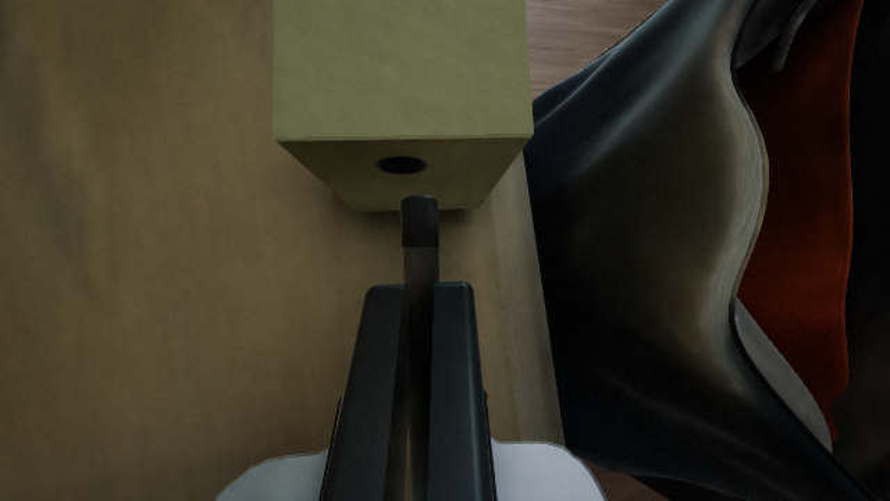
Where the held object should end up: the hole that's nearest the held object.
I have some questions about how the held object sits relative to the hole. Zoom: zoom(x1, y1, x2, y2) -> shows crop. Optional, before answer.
zoom(240, 70, 570, 400)
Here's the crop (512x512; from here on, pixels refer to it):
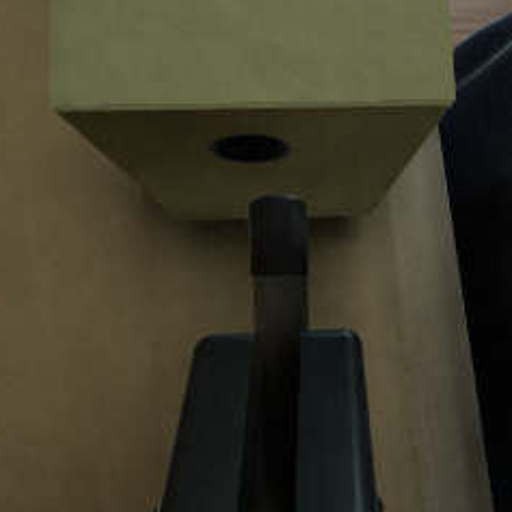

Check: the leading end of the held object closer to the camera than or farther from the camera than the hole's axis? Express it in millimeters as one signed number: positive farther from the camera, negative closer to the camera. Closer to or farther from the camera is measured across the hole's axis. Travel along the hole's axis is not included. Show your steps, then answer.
Leading end at (277, 197), hole at (250, 149)
Gap along the axis ≈ 9.0 mm
Pushed straight in, it lands at (274, 132)
Its miss has a component of 17.0 px closer to the camera
Scale that way ≈ 2.66 px/mm
Offset = 17.0 / 2.66 = 6.4 mm
So: -6.4

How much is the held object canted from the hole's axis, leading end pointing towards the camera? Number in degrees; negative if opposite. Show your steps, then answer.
If it were straight, the held object would be seen about 75° from end-on
It's seen about 83° from end-on
Its tail end leans 83 - 75 = 8° farther from the camera, so its leading end points closer to the camera
So: 8
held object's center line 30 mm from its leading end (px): (284, 417)
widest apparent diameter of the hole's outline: 73 px
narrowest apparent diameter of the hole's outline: 26 px
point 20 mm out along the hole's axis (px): (254, 284)
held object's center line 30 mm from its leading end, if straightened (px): (284, 426)
